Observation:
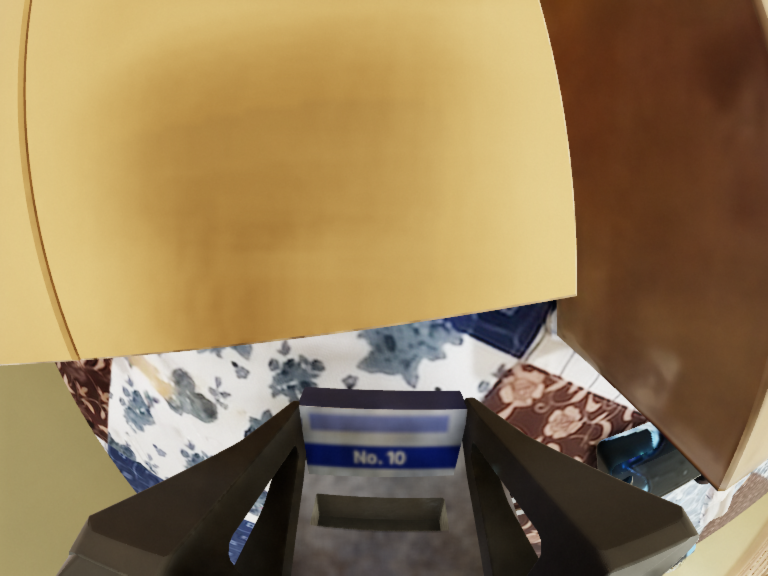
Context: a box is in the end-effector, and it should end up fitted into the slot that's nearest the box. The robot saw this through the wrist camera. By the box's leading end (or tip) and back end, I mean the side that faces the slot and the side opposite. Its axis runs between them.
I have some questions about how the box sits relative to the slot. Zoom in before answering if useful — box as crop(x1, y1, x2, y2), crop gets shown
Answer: crop(220, 276, 520, 576)
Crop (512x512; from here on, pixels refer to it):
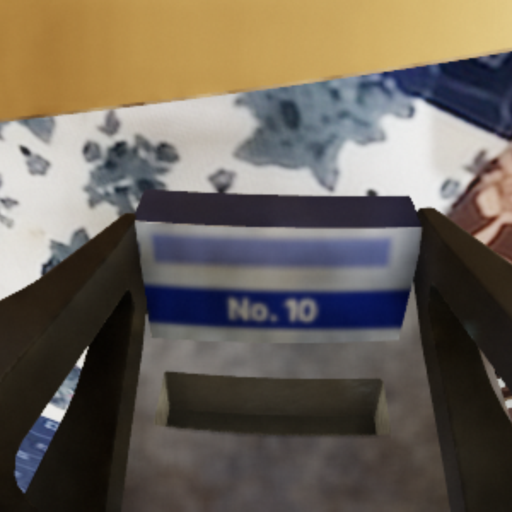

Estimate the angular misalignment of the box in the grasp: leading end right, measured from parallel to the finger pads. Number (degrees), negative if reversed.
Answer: -3

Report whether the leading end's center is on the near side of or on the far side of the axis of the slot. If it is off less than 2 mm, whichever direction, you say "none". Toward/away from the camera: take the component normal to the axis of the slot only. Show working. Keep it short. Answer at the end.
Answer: Leading end at (275, 324), slot at (273, 405)
Gap along the axis ≈ 33.3 mm
Pushed straight in, it lands at (270, 417)
Its miss has a component of 11.5 px to the near side
Scale that way ≈ 3.17 px/mm
Offset = 11.5 / 3.17 = 3.6 mm
Answer: Near side

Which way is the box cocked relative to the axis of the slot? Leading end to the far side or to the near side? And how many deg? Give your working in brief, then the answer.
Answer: Leading end at (275, 324)
20 mm back along its center line: (278, 244)
If it were straight, that would be at (279, 249)
The difference has a component of 6.1 px to the far side
At about 3.25 px/mm, that's 6.1 / 3.25 = 1.9 mm
Its back end leans asin(1.9 / 20) = 5° that way, so its leading end points to the near side
Answer: 5° to the near side

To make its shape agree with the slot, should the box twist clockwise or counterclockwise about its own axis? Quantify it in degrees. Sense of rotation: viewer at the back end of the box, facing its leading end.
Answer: 2° clockwise

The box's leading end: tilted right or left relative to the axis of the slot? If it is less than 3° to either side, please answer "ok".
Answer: ok
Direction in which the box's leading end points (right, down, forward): [-0.03, 0.98, 0.21]
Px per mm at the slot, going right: 4.2
